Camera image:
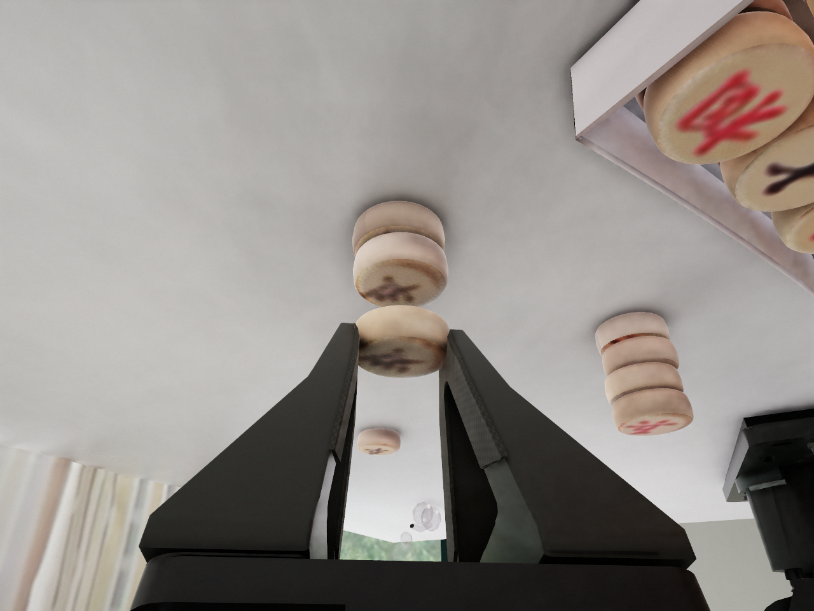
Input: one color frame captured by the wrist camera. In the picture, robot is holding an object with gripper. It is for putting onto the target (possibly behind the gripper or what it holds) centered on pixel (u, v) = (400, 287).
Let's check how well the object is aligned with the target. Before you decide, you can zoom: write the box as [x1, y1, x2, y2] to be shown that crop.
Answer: [300, 220, 490, 410]
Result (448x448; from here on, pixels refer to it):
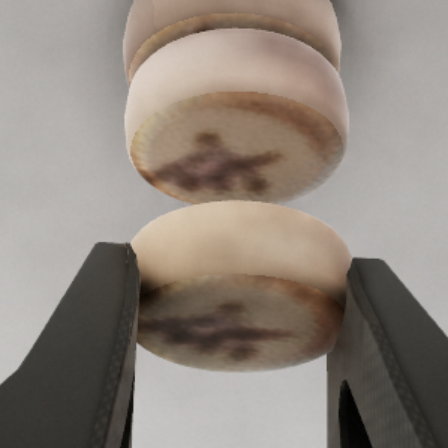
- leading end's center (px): (239, 252)
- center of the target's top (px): (237, 159)
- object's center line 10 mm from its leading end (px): (237, 331)
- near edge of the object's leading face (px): (238, 193)
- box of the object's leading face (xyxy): [126, 193, 351, 303]
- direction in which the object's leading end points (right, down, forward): [0.01, -0.85, 0.52]
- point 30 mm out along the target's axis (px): (238, 398)
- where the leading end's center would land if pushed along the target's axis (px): (238, 176)
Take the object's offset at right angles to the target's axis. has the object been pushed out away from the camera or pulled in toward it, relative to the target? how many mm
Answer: pushed out away from the camera, 3.8 mm
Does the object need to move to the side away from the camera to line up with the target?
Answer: No
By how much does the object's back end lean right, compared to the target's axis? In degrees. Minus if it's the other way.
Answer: -1
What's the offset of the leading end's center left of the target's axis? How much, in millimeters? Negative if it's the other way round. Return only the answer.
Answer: -0.2
